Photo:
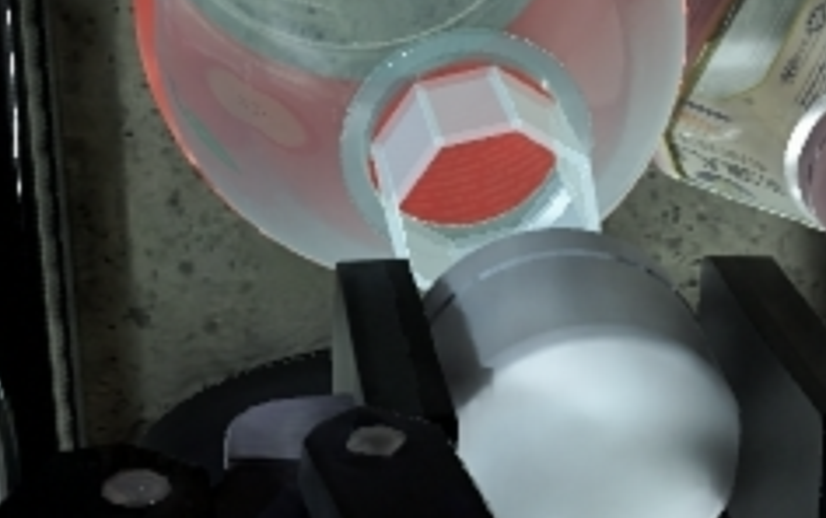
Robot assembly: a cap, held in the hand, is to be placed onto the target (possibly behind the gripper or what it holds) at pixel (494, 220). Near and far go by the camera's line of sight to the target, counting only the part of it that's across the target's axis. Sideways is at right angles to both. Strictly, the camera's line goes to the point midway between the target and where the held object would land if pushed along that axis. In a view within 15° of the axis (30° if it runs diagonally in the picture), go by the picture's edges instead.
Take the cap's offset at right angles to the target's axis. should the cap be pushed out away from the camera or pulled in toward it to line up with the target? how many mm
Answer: pulled in toward the camera, 5.8 mm
